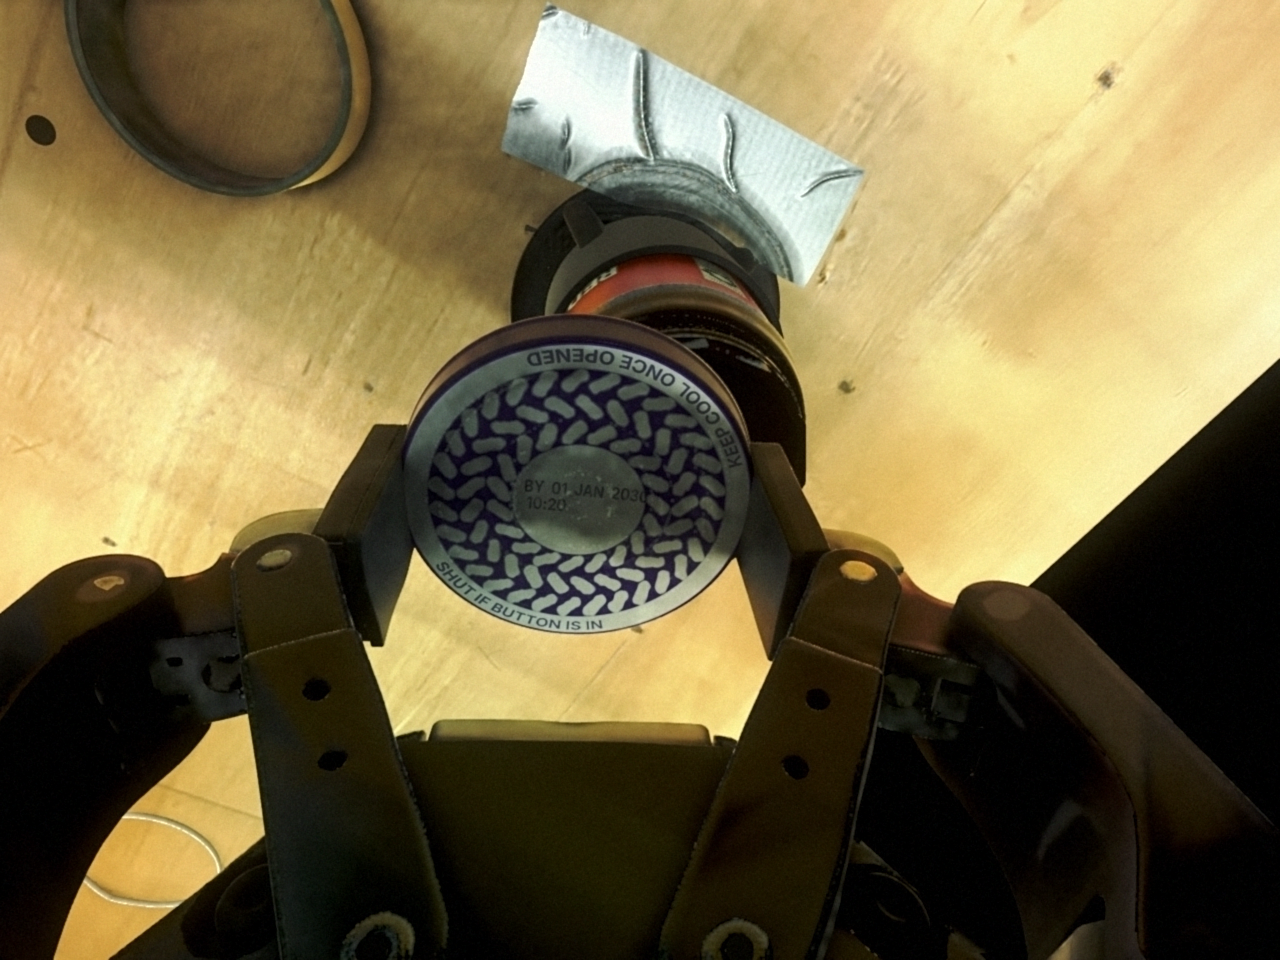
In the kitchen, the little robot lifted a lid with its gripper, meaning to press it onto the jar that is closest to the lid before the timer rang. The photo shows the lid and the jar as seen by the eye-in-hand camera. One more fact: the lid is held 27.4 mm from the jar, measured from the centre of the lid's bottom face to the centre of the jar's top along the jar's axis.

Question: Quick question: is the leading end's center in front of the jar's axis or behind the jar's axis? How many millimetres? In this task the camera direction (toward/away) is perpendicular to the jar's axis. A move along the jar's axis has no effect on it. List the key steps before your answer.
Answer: Leading end at [579, 478], jar at [684, 468]
Gap along the axis ≈ 27.4 mm
Pushed straight on, it lands at [582, 422]
Its miss has a component of 57.2 px toward the viewer
Scale that way ≈ 3.94 px/mm
Offset = 57.2 / 3.94 = 14.5 mm
Final answer: 14.5 mm in front

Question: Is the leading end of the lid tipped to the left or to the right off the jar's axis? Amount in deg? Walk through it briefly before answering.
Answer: Leading end at [579, 478]
10 mm back along its center line: [578, 507]
If it were straight, that would be at [578, 503]
The difference has a component of 0.7 px to the left
At about 5.55 px/mm, that's 0.7 / 5.55 = 0.1 mm
Its tail end leans asin(0.1 / 10) = 1° that way, so its leading end points to the right
Final answer: 1 degree right

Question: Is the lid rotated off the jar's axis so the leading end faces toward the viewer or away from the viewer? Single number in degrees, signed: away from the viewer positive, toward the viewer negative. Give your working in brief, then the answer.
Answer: If it were straight, the lid would be seen about 28° from end-on
It's seen about 32° from end-on
Its tail end leans 32 - 28 = 4° away from the viewer, so its leading end points toward the viewer
Final answer: -4

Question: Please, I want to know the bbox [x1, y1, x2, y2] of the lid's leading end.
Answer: [404, 312, 750, 606]

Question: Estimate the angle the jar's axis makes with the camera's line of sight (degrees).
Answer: 28

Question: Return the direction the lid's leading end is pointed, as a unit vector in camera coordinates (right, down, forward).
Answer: [-0.05, -0.53, 0.84]
